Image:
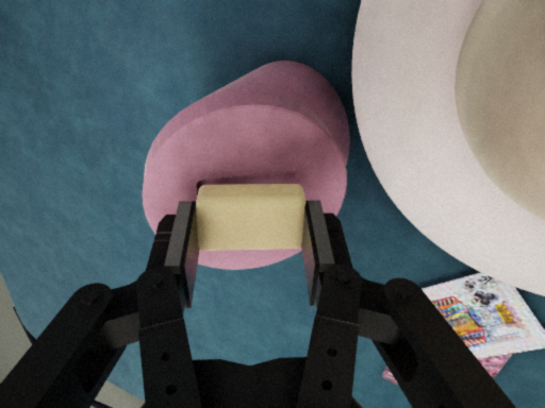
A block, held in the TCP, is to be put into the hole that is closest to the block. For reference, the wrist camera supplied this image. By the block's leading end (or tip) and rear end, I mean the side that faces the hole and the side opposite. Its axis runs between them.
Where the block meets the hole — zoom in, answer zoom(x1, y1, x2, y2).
zoom(140, 90, 350, 300)
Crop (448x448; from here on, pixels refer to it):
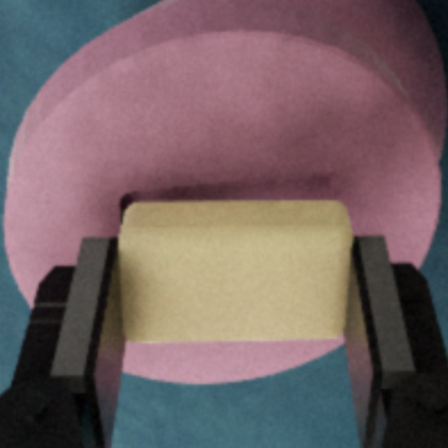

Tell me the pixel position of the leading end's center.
(235, 251)

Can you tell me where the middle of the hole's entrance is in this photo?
(231, 235)

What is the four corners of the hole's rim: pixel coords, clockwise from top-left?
(114, 193), (341, 170), (335, 271), (128, 296)

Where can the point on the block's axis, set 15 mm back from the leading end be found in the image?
(235, 291)

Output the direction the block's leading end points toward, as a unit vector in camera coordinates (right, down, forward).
[-0.05, -0.48, 0.88]

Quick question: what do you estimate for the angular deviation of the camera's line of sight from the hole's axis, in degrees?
39°

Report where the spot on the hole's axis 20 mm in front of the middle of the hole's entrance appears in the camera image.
(246, 298)

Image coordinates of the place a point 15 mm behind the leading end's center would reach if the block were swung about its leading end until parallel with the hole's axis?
(246, 302)

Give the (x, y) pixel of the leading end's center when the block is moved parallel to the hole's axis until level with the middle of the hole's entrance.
(229, 224)

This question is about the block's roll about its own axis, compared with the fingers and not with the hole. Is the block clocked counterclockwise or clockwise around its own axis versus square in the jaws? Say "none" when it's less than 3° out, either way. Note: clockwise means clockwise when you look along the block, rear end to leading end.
none

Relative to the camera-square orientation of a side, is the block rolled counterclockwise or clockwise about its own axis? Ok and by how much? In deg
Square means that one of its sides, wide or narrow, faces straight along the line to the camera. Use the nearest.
counterclockwise, 1°

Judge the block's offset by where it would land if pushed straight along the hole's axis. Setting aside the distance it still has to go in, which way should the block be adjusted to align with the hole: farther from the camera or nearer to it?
Farther

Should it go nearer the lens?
No

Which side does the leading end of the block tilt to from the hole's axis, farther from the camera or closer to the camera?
farther

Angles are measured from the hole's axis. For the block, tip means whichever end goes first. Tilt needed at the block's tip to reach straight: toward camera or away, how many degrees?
Toward, 12°

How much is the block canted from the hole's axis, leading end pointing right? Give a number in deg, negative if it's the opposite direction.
6

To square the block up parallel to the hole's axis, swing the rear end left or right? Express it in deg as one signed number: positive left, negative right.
-6

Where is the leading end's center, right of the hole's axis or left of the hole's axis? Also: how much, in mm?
0 mm
